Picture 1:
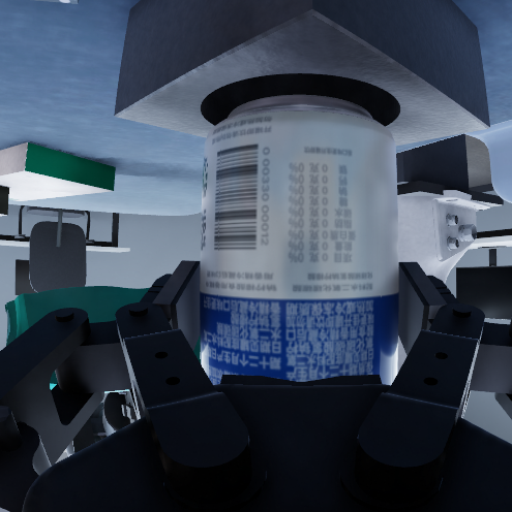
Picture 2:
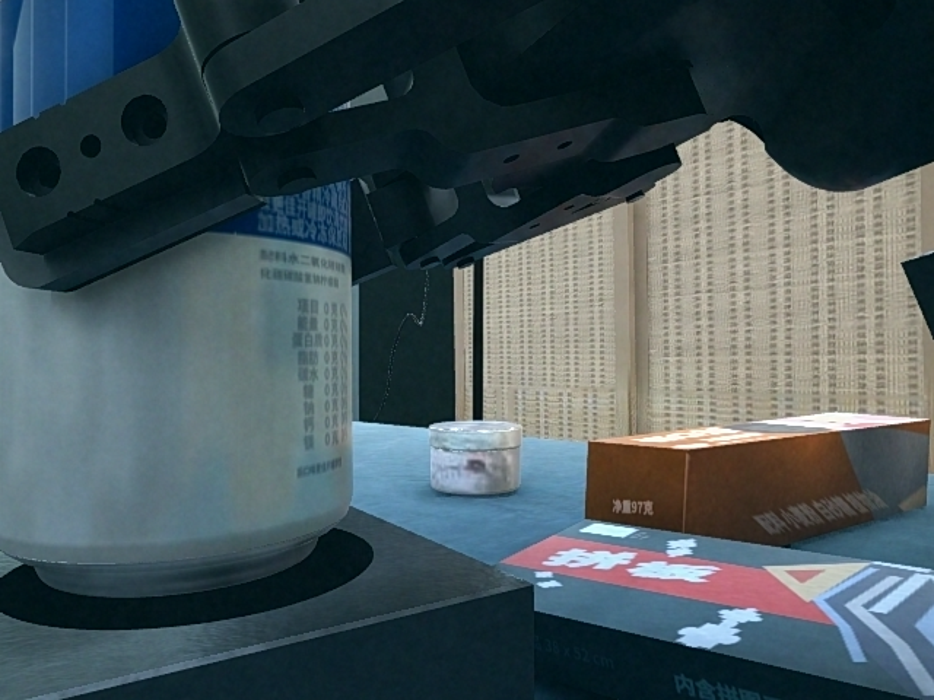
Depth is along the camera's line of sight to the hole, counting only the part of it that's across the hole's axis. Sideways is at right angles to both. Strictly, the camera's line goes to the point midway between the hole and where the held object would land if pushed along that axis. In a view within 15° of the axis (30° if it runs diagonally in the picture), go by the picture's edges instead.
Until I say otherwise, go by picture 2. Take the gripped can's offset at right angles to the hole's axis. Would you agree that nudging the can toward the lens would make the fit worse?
No

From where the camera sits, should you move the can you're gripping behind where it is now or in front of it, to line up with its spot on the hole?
In front

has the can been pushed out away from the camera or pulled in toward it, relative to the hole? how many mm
pushed out away from the camera, 1.4 mm

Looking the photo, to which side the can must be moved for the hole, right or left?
Right

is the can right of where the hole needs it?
no

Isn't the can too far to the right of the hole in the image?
No
